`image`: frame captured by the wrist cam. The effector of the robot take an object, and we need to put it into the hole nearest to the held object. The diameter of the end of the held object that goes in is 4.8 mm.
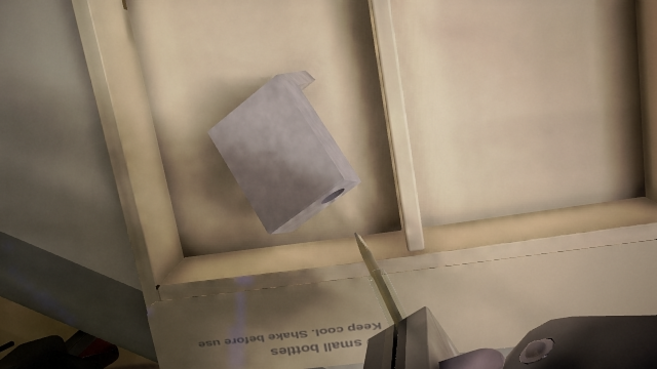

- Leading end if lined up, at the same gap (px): [357, 234]
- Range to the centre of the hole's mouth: 15.4 cm
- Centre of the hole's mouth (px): [332, 196]
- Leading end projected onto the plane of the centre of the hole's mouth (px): [332, 196]
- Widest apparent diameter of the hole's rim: 27 px
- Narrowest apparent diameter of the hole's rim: 6 px
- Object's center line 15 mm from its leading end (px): [379, 280]
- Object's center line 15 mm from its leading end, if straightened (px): [388, 283]
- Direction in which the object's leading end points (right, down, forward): [-0.33, -0.70, 0.64]
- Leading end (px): [357, 234]
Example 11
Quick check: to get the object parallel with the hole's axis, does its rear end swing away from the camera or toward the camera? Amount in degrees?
Away, 26.9°
